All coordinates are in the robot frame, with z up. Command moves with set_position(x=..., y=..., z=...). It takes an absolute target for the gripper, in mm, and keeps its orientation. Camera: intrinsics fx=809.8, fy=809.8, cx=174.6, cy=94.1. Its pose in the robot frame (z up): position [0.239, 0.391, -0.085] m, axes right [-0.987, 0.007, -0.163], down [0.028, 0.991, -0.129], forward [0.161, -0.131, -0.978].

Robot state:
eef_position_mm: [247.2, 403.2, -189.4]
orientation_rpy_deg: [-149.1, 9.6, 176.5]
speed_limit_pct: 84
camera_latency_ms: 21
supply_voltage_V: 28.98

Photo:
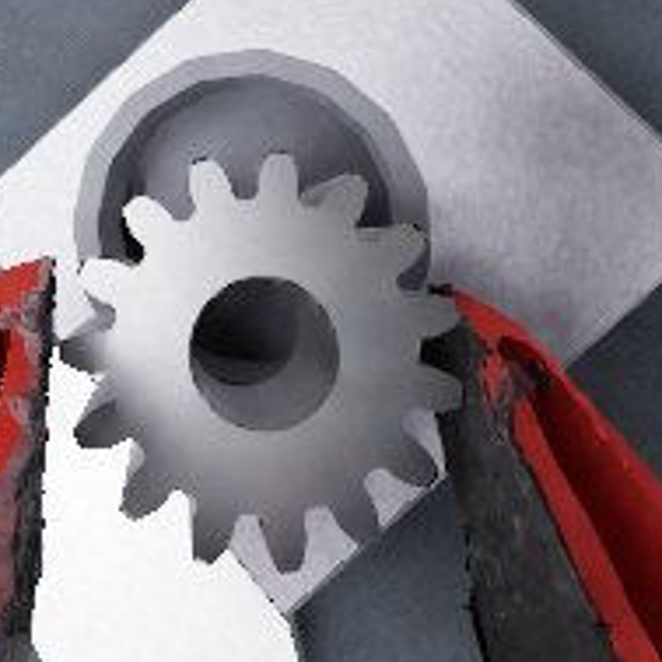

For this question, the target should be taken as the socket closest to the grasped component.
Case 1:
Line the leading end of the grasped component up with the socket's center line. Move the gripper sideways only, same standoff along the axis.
set_position(x=247.0, y=389.8, z=-189.4)
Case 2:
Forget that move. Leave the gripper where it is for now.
set_position(x=247.2, y=403.2, z=-189.4)
